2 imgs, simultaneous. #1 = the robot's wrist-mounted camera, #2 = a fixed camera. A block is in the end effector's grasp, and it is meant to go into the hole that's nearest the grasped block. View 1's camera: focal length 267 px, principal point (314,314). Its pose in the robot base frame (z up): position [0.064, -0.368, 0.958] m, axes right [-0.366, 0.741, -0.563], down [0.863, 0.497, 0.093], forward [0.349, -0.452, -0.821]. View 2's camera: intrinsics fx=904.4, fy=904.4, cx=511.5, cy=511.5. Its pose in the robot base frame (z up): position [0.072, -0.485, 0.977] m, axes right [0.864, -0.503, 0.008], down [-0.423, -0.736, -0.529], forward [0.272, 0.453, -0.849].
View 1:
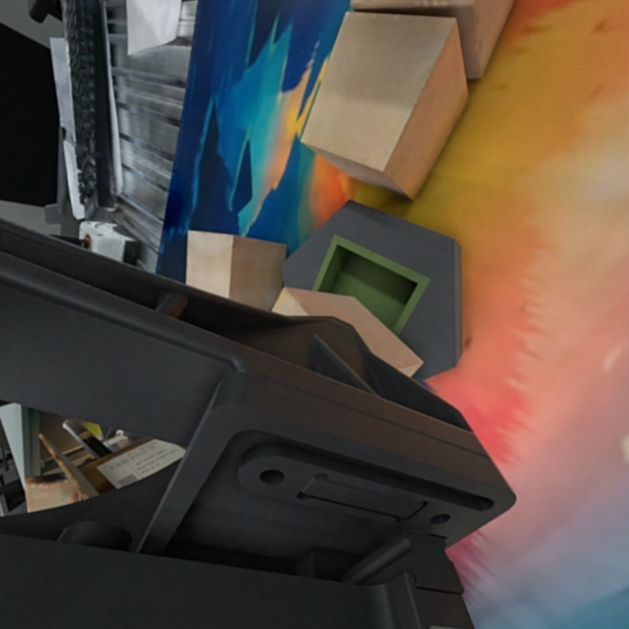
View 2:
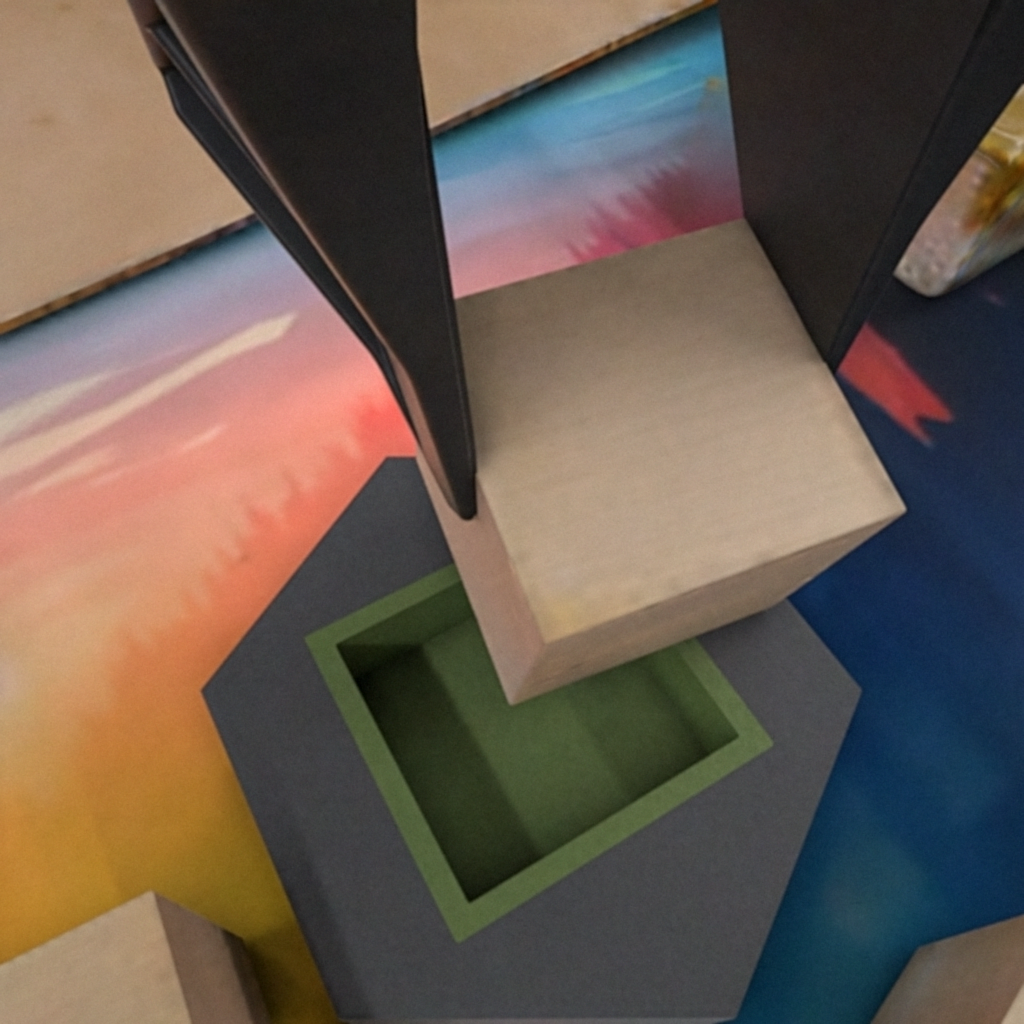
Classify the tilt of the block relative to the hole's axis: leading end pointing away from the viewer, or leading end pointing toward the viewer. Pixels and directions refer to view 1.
Toward

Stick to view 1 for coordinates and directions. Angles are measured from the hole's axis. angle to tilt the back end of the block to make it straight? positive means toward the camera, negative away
+6°

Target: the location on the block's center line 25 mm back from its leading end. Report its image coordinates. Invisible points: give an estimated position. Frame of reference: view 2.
(614,487)

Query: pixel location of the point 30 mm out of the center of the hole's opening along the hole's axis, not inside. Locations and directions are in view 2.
(536,627)

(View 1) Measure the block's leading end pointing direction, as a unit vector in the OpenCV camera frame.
[0.69, 0.04, 0.72]

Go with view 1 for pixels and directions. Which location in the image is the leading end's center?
(357,363)

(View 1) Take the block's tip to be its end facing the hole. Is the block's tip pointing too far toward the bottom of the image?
Yes

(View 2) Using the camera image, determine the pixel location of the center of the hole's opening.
(532,689)

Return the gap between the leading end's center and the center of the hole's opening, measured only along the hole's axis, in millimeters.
7.7

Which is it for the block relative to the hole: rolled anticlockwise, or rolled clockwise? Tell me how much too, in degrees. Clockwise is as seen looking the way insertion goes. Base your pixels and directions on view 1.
9° clockwise

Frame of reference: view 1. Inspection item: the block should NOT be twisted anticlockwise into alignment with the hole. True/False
False

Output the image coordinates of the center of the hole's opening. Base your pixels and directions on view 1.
(353,306)

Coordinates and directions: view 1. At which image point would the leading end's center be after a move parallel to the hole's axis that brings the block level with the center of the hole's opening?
(362,360)

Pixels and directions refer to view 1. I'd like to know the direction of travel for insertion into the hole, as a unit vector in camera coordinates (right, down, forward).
[0.56, -0.09, 0.82]

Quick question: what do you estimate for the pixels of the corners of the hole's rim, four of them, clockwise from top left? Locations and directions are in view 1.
(337,243), (418,283), (370,370), (304,323)

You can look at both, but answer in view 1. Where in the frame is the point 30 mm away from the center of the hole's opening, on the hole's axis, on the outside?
(329,309)

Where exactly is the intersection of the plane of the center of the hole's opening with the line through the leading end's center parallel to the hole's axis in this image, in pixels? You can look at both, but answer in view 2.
(589,548)

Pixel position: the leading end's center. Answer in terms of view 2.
(592,531)
